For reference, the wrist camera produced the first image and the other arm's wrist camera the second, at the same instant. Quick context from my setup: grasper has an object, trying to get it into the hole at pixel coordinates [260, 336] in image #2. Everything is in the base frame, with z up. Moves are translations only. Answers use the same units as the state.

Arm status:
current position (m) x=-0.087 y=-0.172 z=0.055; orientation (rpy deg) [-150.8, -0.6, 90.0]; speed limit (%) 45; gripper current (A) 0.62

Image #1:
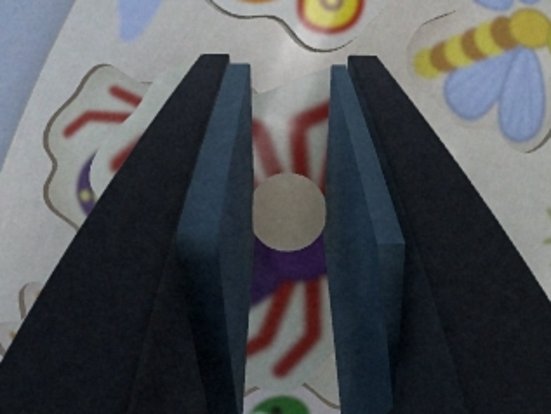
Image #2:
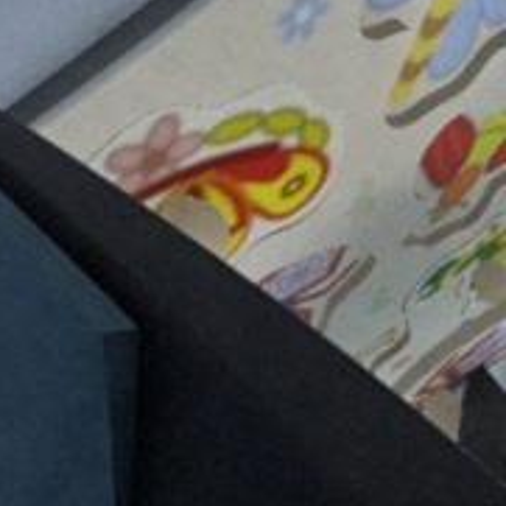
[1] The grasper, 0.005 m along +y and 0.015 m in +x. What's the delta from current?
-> x=0.015 y=0.005 z=0.000
